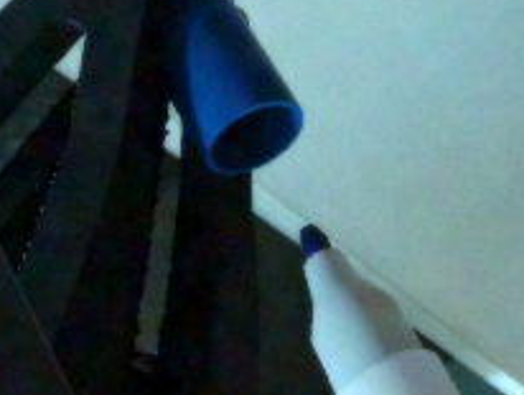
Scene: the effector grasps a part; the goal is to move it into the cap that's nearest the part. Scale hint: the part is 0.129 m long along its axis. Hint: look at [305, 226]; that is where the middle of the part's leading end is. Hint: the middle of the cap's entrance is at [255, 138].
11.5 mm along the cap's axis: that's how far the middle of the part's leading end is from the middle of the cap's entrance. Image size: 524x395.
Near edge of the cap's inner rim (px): [241, 115]
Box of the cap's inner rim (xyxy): [210, 105, 298, 170]
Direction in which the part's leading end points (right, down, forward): [-0.43, -0.77, 0.46]
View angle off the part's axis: 57°
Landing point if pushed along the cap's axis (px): [269, 165]
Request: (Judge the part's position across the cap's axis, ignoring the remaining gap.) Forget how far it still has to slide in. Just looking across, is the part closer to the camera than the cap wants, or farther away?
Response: farther away
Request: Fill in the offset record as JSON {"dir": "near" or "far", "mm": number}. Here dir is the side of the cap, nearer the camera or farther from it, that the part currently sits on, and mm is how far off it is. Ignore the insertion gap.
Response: {"dir": "far", "mm": 8.3}
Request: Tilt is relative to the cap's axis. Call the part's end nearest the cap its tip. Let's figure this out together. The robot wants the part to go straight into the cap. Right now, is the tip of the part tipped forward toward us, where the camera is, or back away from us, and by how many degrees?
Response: Back away from us, 8 degrees.
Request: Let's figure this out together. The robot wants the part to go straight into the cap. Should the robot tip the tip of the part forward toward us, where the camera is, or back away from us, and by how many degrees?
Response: Forward toward us, 8 degrees.
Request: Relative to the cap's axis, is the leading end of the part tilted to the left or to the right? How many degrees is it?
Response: 3° right
